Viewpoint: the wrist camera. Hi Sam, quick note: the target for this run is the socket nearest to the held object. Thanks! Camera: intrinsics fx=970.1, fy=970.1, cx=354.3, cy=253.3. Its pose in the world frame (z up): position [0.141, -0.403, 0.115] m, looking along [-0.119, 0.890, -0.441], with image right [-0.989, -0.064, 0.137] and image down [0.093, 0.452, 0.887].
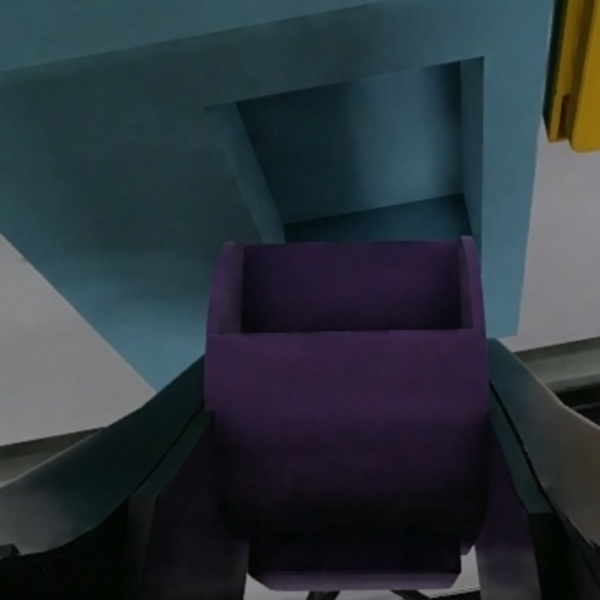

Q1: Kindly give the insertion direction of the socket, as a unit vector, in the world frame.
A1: [0.00, 0.00, -1.00]
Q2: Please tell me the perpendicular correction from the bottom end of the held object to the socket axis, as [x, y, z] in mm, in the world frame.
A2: [-4.0, -0.1, 0.0]
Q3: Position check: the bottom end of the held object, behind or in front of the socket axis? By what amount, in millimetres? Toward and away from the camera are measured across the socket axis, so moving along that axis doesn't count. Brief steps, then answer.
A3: Leading end at (354, 283), socket at (368, 207)
Gap along the axis ≈ 12.8 mm
Pushed straight in, it lands at (343, 209)
Its miss has a component of 1.6 px toward the viewer
Scale that way ≈ 3.07 px/mm
Offset = 1.6 / 3.07 = 0.5 mm
Final answer: 0.5 mm in front
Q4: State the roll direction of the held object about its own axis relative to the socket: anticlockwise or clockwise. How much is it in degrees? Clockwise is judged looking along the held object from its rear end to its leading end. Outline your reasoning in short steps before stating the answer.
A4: Across its leading end, its midline runs from (249, 285) to (460, 280)
Matched to the socket, that would run from (250, 288) to (460, 278)
So it's rolled about 4° clockwise
Final answer: 4 degrees clockwise
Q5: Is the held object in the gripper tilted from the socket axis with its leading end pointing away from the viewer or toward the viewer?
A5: Toward
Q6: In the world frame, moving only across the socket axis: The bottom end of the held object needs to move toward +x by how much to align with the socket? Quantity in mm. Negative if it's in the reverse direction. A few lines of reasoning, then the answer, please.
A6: Move to the right ≈ 4.0 mm, along [-0.99, -0.14, 0.00]
Move away from the viewer ≈ 0.5 mm, along [-0.14, 0.99, 0.00]
x: 4.0 × -0.99 + 0.5 × -0.14 = -4.0 mm
Final answer: -4.0
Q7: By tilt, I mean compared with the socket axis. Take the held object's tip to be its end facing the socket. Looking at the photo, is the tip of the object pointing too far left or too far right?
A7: It's pointing too far right.
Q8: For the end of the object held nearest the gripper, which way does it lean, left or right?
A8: left
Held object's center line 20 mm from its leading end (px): (355, 413)
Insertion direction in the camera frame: [-0.14, -0.89, 0.44]
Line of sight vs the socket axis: 61 degrees
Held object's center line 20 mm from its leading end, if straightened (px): (374, 410)
